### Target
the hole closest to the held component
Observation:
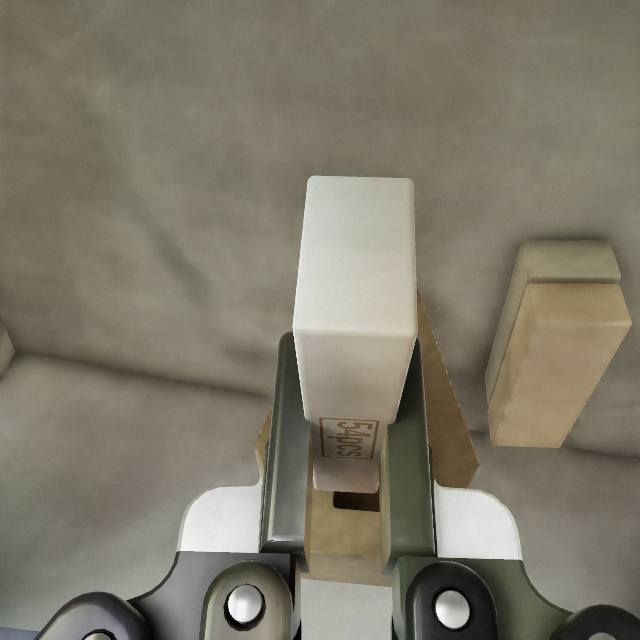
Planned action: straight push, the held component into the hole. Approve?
Not yet. Tilt the held component's back end 8° away from the camera, pivoting on its leading end. Move the held component 5 mm right and 2 mm away from the camera. Then guide it straight in.

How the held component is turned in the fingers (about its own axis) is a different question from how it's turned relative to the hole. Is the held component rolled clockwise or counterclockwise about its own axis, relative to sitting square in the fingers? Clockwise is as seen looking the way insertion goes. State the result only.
Clockwise
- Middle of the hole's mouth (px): (366, 453)
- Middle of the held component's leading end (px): (347, 431)
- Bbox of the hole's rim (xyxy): [332, 401, 395, 513]
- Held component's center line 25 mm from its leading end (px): (350, 390)
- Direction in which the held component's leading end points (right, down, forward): [0.03, 0.50, 0.86]
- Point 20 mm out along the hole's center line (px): (372, 418)
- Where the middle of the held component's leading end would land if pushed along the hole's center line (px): (345, 458)
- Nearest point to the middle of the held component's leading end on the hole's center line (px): (370, 426)
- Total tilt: 8°
